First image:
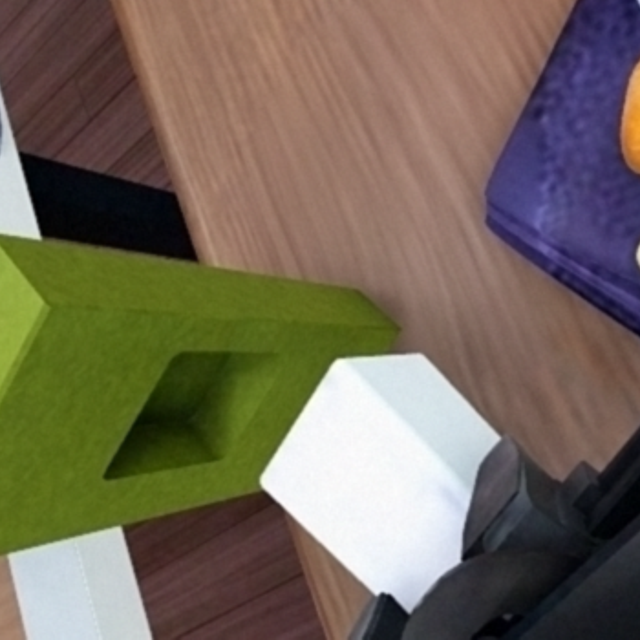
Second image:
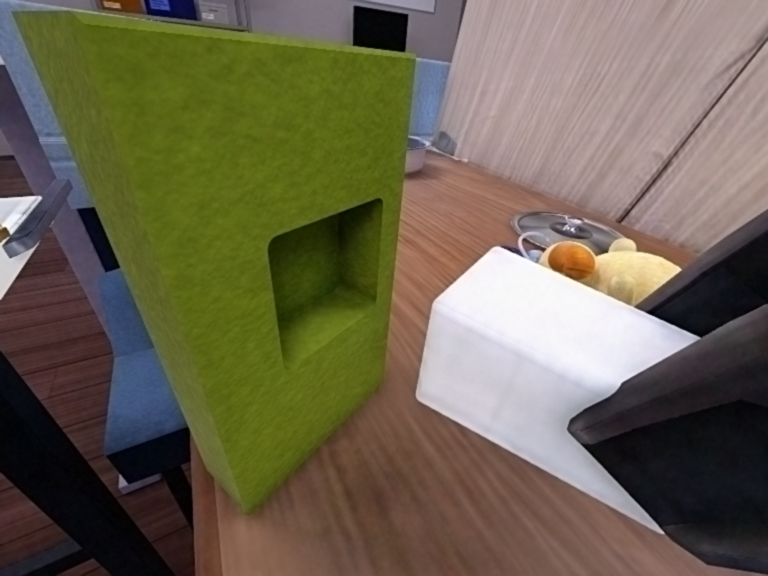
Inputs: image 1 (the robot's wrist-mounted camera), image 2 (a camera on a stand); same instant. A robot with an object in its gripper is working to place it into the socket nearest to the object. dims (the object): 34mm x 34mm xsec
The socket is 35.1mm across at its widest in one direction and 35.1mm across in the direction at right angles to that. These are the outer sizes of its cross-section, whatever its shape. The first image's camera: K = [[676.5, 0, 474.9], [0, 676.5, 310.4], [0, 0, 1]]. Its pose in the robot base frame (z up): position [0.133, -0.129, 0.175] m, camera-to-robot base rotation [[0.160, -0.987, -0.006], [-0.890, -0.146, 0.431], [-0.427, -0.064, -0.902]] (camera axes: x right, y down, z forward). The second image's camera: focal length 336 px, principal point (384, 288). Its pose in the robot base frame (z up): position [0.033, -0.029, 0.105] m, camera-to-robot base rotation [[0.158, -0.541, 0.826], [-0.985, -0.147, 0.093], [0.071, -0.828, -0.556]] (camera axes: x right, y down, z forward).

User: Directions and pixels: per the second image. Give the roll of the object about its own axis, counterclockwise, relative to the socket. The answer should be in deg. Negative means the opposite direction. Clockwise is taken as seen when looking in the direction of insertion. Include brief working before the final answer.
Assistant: Across its leading end, its midline runs from (443, 362) to (467, 266)
Matched to the socket, that would run from (442, 364) to (468, 265)
So it's rolled about 2° counterclockwise
Final answer: 2

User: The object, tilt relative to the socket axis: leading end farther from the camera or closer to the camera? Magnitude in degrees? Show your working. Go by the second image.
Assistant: If it were straight, the object would be seen about 75° from end-on
It's seen about 75° from end-on
Its tail end leans 75 - 75 = 0°
Final answer: 0°

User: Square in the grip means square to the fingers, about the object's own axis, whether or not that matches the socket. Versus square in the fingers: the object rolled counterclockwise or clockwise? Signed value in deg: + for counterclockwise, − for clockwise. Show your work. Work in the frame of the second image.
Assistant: Across its leading end, its midline runs from (443, 362) to (467, 266)
Square in the fingers, that would run from (439, 367) to (471, 263)
So it's rolled about 8° counterclockwise
Final answer: 8

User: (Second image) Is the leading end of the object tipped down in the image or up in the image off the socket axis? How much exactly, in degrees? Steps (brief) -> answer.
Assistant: Leading end at (454, 320)
30 mm back along its center line: (571, 379)
If it were straight, that would be at (572, 377)
The difference has a component of 2.2 px down in the image
At about 4.42 px/mm, that's 2.2 / 4.42 = 0.5 mm
Its tail end leans asin(0.5 / 30) = 1° that way, so its leading end points up in the image
Final answer: up, 1°

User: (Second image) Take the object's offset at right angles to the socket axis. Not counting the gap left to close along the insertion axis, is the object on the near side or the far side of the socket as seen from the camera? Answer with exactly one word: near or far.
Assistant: far

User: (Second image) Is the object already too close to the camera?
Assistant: No
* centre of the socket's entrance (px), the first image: (203, 412)
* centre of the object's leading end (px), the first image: (343, 411)
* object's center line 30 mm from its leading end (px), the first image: (436, 505)
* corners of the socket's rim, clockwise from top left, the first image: (175, 351), (292, 352), (224, 459), (98, 482)
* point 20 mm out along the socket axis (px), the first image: (254, 471)
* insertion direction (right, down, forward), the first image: [-0.71, -0.59, 0.38]
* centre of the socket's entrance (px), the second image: (335, 282)
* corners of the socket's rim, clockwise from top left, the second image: (265, 239), (383, 196), (375, 307), (284, 373)
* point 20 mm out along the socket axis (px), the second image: (402, 317)
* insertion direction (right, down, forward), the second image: [-0.80, -0.38, 0.47]
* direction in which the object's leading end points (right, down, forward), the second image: [-0.79, -0.40, 0.47]
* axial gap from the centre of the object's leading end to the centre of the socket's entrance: 24.4 mm
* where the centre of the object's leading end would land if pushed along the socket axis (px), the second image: (381, 285)
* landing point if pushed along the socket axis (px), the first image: (277, 344)
